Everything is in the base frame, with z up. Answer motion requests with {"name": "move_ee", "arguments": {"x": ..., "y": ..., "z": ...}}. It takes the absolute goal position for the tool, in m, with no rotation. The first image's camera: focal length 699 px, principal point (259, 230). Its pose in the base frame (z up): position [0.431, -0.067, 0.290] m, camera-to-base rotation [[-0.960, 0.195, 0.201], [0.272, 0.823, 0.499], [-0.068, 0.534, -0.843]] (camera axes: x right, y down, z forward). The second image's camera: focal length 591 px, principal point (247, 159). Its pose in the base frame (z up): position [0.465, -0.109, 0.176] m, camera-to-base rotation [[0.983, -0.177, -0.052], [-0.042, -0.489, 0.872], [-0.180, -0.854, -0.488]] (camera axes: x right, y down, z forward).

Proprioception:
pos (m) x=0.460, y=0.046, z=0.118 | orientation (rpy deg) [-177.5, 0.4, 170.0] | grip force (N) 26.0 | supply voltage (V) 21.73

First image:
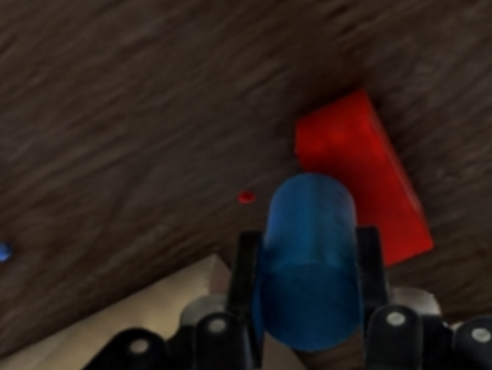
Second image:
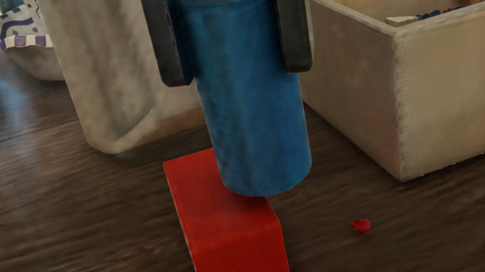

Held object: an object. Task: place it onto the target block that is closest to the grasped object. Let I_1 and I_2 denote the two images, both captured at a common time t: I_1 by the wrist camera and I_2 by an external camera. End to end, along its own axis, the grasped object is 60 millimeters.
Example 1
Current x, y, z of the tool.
x=0.460, y=0.046, z=0.118

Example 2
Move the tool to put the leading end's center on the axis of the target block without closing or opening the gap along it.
{"name": "move_ee", "arguments": {"x": 0.442, "y": 0.051, "z": 0.118}}
